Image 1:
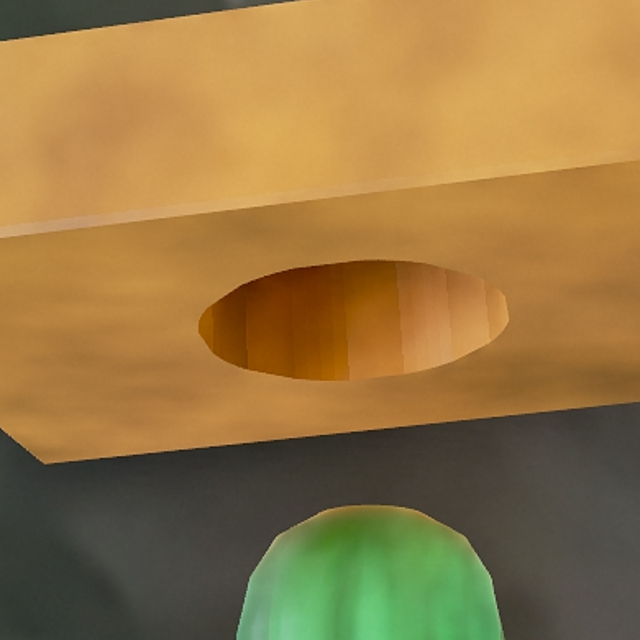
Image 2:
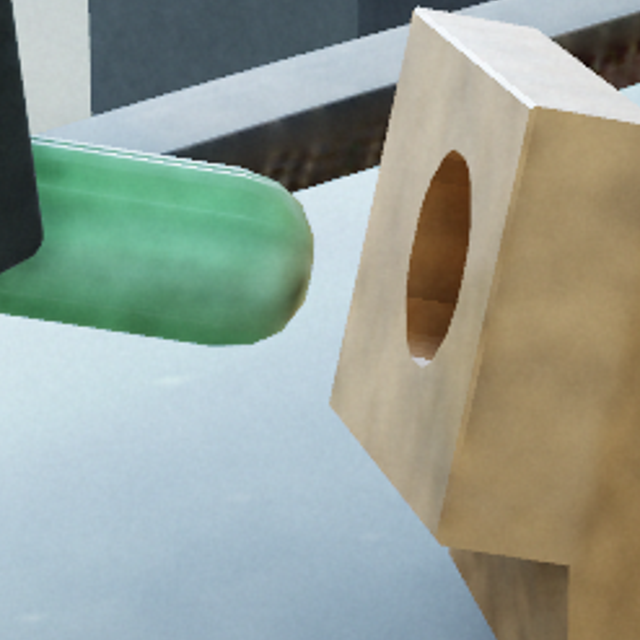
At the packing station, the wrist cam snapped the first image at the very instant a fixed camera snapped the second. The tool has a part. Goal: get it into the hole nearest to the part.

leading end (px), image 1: (370, 512)
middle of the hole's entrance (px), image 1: (354, 326)
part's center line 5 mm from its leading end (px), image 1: (370, 579)
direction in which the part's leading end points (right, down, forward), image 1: [0.00, -0.93, 0.37]
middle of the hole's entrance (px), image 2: (437, 258)
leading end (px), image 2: (309, 270)
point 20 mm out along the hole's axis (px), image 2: (261, 228)
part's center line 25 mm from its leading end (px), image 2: (83, 234)
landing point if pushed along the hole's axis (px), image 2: (430, 290)
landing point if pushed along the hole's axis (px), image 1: (360, 343)

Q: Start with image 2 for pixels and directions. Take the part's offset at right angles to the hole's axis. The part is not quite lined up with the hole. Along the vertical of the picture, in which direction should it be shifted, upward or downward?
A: Upward

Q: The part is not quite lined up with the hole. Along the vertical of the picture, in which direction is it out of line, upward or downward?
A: Downward

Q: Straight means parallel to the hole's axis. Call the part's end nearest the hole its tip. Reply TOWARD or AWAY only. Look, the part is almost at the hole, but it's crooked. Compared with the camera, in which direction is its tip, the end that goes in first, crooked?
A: TOWARD

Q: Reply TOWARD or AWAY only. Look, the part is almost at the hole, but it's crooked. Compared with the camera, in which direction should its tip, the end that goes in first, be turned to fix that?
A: AWAY

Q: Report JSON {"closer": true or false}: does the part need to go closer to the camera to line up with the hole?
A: {"closer": true}

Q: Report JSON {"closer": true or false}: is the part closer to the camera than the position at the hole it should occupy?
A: {"closer": false}
